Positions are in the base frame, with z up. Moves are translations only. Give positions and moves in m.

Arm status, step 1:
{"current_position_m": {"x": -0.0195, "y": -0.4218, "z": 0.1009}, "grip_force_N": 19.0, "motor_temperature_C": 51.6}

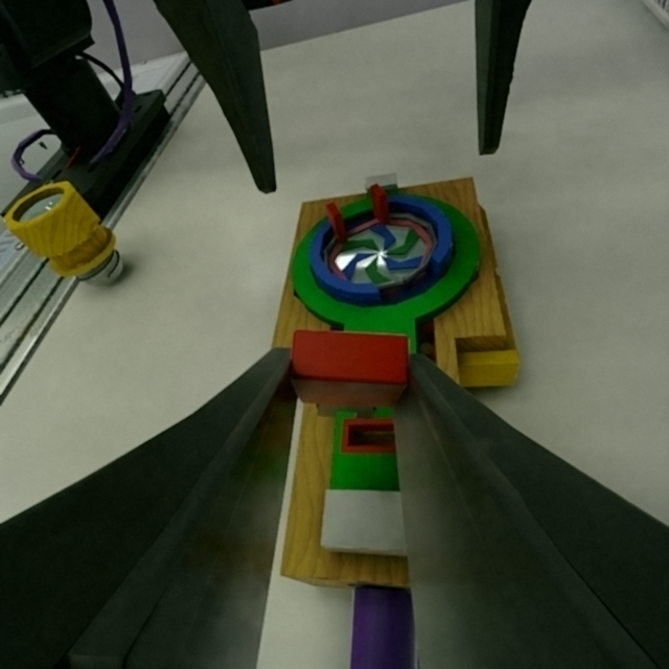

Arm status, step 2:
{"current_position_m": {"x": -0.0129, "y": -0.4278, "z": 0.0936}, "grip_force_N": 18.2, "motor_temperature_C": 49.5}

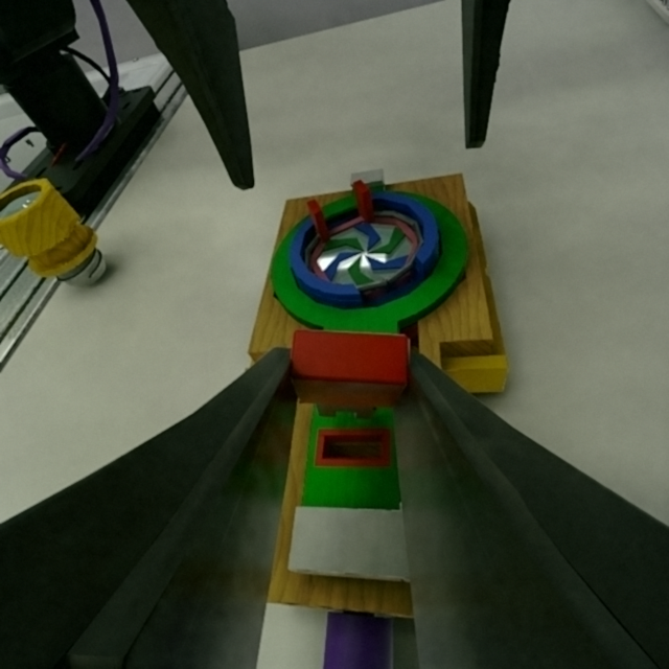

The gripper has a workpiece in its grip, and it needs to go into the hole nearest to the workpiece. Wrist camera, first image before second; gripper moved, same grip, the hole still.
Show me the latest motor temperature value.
49.5 C

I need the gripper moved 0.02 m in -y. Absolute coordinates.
{"x": -0.0129, "y": -0.4478, "z": 0.0936}
